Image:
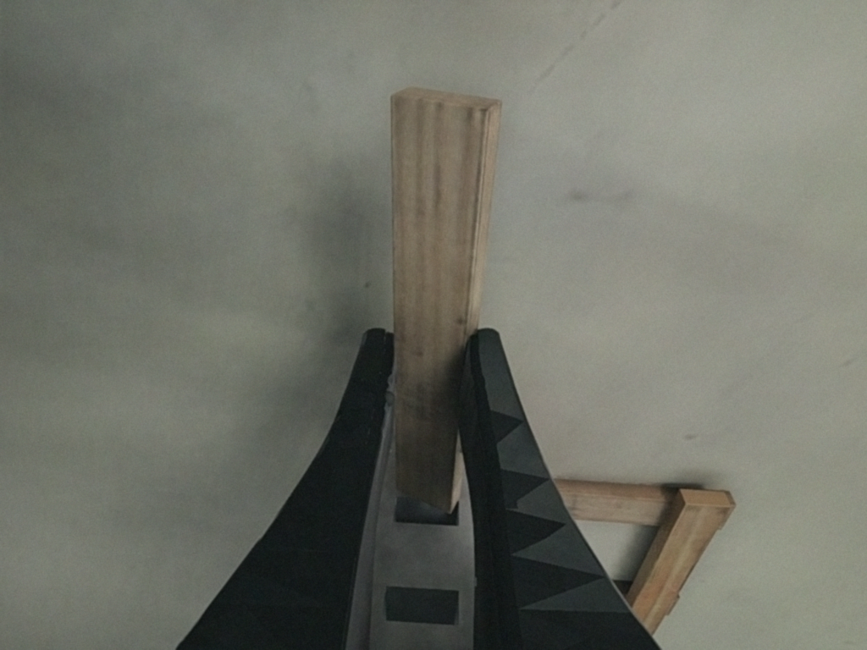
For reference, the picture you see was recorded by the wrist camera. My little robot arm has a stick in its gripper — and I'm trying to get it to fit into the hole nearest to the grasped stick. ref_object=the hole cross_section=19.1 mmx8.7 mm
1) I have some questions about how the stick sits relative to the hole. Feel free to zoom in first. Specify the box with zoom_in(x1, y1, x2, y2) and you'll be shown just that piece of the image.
zoom_in(310, 340, 570, 600)
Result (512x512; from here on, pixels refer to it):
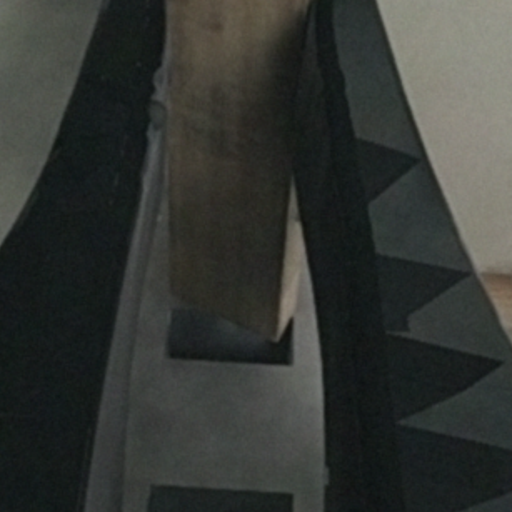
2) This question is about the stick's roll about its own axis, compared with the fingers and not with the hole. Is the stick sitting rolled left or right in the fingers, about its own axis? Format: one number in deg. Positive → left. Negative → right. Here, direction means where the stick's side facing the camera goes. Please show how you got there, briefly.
Across its leading end, its midline runs from (180, 278) to (287, 324)
Square in the fingers, that would run from (172, 299) to (292, 302)
So it's rolled about 25° left
So: 25
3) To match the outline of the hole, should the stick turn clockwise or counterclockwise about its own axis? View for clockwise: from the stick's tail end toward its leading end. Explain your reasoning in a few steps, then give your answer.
Across its leading end, its midline runs from (180, 278) to (287, 324)
Matched to the hole, that would run from (173, 297) to (292, 304)
So it's rolled about 23° clockwise
So: counterclockwise
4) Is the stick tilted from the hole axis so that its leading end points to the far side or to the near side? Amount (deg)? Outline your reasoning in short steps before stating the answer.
If it were straight, the stick would be seen about 37° from end-on
It's seen about 35° from end-on
Its tail end leans 37 - 35 = 2° to the near side, so its leading end points to the far side
So: 2° to the far side
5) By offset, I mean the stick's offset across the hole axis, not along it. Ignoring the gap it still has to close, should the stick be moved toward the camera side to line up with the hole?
Yes
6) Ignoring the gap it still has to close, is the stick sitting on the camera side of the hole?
No
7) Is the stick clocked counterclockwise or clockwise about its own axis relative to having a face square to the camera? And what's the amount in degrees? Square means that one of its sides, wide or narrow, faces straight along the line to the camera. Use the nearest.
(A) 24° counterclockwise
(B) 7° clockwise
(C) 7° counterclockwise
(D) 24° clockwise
D
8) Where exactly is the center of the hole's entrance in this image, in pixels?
(230, 336)
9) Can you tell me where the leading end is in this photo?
(232, 301)
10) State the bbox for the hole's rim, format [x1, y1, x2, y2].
[163, 308, 293, 366]
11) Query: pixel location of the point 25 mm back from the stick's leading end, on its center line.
(238, 187)
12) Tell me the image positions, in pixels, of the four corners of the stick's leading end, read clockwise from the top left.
(191, 260), (297, 305), (277, 344), (168, 296)
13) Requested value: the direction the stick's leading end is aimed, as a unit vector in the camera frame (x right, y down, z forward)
[-0.04, 0.80, 0.60]
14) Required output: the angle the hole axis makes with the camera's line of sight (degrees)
35
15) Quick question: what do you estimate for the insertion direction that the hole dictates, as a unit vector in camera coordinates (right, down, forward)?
[-0.05, 0.81, 0.58]
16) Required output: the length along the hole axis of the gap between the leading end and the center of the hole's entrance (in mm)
6.4
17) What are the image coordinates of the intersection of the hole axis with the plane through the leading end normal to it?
(232, 310)
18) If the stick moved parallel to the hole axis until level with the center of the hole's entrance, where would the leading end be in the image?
(230, 327)
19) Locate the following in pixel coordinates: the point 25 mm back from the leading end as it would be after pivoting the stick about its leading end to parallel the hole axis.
(240, 183)
